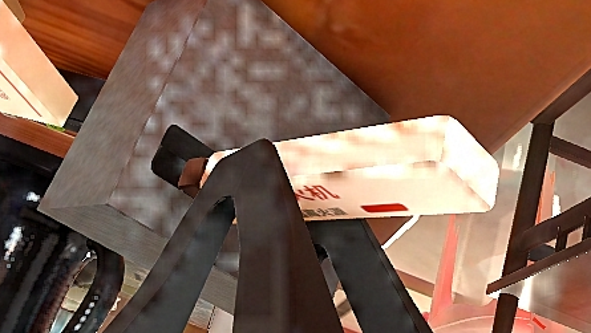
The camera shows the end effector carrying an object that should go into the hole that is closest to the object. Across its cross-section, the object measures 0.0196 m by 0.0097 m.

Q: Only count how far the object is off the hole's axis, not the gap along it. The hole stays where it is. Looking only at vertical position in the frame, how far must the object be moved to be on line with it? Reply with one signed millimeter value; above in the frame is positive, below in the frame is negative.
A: +5.7 mm
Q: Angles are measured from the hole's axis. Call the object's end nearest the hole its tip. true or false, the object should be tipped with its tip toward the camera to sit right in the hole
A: false
